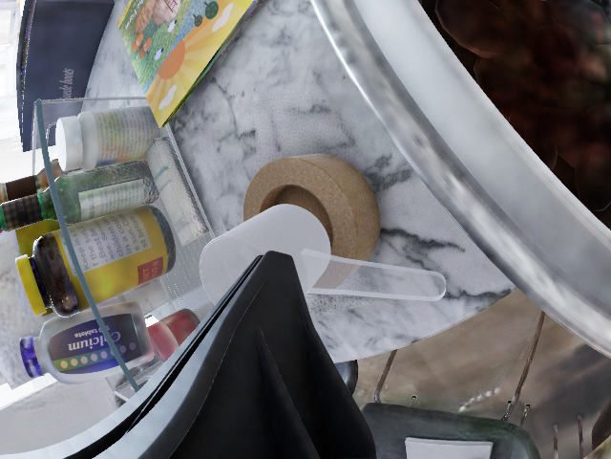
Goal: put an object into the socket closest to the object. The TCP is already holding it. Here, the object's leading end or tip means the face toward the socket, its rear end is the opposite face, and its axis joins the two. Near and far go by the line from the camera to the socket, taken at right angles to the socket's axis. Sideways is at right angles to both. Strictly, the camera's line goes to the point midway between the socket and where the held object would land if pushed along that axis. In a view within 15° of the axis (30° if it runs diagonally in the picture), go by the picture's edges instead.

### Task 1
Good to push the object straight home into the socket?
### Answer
No. Tilt the object's rear end 7° up in the image and 6° away from the camera, pivoting on its leading end. Move the object 0.65 cm up in the image. Then guide it straight in.
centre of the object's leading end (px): [293, 242]
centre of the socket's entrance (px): [292, 229]
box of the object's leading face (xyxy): [259, 203, 331, 278]
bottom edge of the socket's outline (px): [312, 271]
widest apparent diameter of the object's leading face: 81 px
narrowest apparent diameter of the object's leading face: 65 px
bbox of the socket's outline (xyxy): [259, 184, 332, 272]
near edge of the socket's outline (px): [327, 212]
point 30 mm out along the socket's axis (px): [255, 246]
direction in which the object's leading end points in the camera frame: [0.43, -0.35, 0.83]
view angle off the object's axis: 37°
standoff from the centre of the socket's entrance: 0.54 cm
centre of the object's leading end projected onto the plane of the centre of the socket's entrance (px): [299, 239]
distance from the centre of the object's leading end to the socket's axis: 0.66 cm
